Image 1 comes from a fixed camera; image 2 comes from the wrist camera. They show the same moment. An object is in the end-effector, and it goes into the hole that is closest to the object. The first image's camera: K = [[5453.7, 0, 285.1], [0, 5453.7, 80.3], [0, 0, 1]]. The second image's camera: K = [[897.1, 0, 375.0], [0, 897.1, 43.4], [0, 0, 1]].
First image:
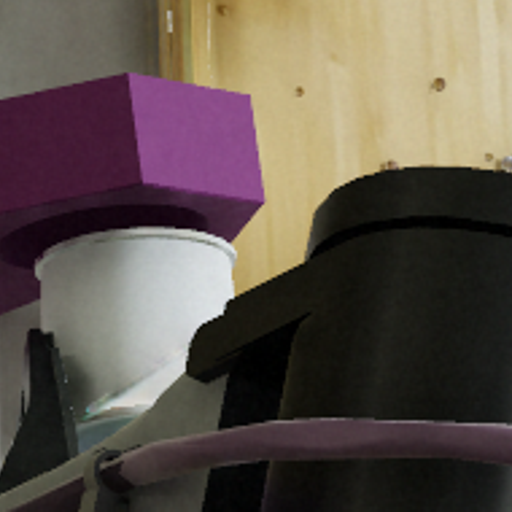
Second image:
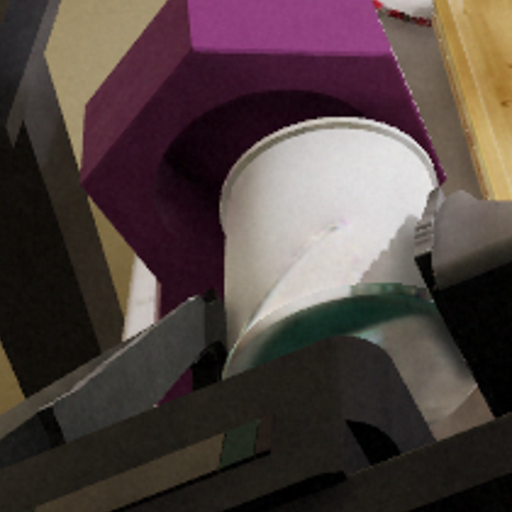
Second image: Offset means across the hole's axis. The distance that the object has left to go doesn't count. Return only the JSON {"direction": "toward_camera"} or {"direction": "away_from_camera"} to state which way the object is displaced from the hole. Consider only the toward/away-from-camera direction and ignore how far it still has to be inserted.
{"direction": "away_from_camera"}
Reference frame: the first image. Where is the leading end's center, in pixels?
(135, 258)
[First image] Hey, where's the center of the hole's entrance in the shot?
(102, 238)
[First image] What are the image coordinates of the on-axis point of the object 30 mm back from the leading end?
(141, 377)
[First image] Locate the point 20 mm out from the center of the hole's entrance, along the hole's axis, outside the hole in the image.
(112, 317)
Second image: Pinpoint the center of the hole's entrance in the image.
(274, 184)
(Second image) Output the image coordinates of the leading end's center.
(329, 199)
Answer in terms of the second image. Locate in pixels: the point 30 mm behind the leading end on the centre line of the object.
(346, 309)
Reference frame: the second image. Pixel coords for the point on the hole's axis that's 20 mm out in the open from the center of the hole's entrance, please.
(287, 250)
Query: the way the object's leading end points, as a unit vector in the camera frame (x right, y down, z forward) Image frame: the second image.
[-0.15, -0.58, 0.80]
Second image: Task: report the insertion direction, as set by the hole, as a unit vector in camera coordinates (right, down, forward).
[-0.22, -0.56, 0.80]
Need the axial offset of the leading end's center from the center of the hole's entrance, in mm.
3.2 mm
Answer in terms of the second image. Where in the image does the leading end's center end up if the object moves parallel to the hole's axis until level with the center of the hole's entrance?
(327, 189)
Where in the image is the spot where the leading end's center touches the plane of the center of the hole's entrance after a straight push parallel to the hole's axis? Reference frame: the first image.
(133, 245)
